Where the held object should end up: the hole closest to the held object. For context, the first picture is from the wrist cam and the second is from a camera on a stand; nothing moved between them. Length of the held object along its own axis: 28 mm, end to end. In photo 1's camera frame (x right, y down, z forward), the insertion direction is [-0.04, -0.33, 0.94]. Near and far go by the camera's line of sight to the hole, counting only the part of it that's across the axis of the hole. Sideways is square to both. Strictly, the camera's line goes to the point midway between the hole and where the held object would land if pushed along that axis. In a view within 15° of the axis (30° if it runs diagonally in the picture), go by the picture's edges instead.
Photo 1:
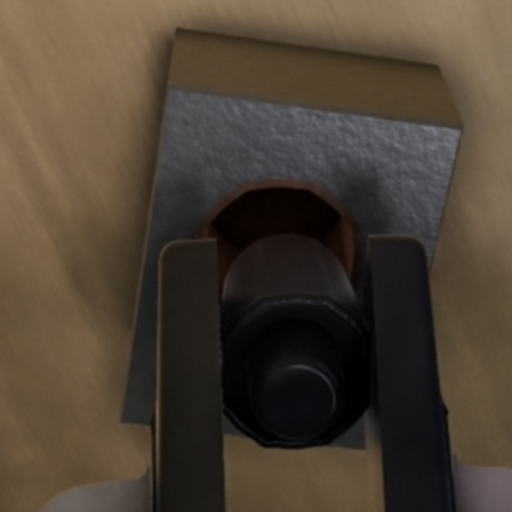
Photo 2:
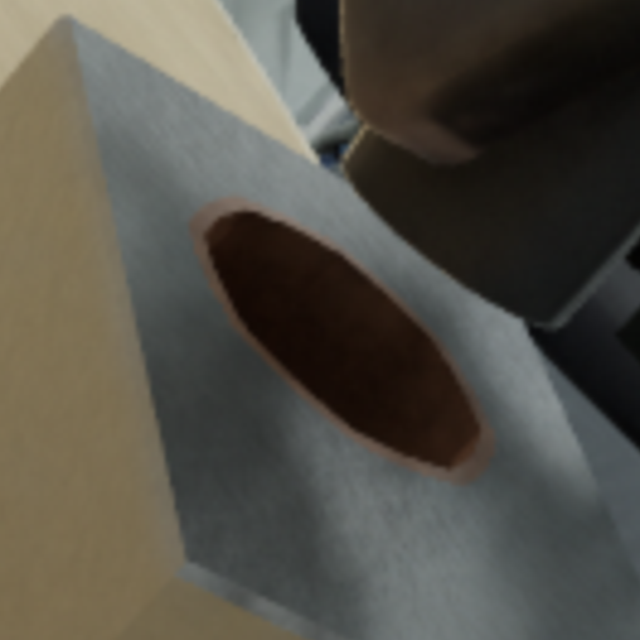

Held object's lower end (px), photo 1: (285, 292)
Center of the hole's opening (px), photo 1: (278, 255)
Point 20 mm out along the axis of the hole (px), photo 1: (282, 341)
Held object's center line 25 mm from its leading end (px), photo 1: (296, 385)
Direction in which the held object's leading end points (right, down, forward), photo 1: [-0.06, -0.19, 0.98]
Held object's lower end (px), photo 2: (449, 243)
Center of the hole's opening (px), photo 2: (345, 334)
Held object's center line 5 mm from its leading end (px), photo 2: (502, 175)
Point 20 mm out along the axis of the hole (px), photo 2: (571, 89)
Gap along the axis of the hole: 8.4 mm
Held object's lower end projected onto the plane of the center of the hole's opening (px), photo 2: (356, 344)
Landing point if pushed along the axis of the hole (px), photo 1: (283, 258)
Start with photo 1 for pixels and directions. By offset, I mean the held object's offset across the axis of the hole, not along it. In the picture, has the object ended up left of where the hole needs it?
No
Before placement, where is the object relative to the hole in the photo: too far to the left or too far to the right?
It's too far to the right.
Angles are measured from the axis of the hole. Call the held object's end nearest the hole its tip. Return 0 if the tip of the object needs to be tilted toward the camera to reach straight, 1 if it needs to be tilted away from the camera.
0
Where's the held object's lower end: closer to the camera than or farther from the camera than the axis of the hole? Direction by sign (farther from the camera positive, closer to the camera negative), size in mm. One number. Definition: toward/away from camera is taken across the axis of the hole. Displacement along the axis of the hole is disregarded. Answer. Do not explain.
0.5
